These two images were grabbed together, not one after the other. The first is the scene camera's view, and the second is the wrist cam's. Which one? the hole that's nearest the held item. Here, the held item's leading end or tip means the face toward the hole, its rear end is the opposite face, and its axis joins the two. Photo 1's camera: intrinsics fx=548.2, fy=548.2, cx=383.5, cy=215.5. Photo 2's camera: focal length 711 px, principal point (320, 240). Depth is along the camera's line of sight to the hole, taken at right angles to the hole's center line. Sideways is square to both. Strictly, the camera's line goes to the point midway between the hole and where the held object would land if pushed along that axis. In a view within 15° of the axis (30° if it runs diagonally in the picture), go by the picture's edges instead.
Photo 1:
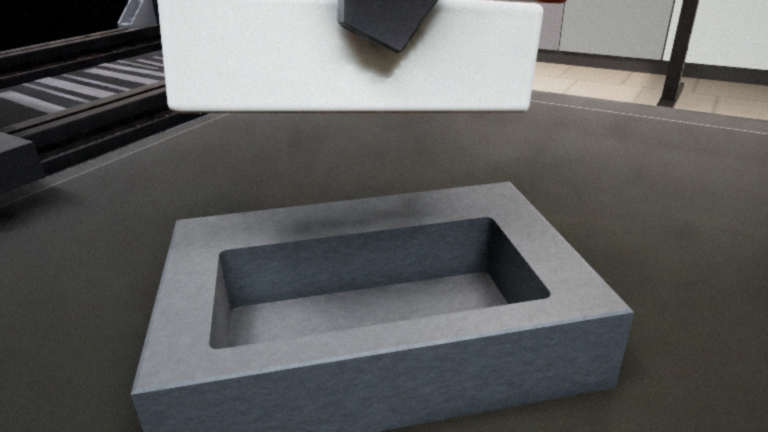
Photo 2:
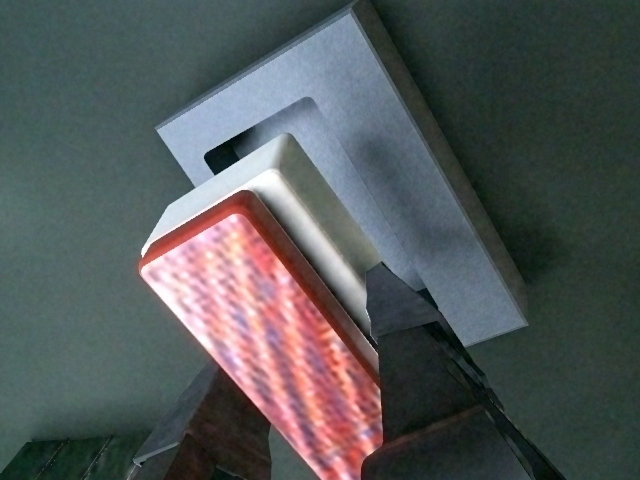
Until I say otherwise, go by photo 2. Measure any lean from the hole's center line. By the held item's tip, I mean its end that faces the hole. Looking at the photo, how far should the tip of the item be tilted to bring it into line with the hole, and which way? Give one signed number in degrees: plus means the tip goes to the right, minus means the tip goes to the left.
8.0°

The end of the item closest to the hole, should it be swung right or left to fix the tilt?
It should be swung right.

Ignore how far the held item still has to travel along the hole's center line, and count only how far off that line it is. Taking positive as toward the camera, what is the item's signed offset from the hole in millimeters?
+10 mm

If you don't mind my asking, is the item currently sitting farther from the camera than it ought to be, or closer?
closer

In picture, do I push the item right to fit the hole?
No

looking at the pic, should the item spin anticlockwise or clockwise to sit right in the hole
clockwise

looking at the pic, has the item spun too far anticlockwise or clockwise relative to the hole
anticlockwise

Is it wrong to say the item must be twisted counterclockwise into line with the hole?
Yes
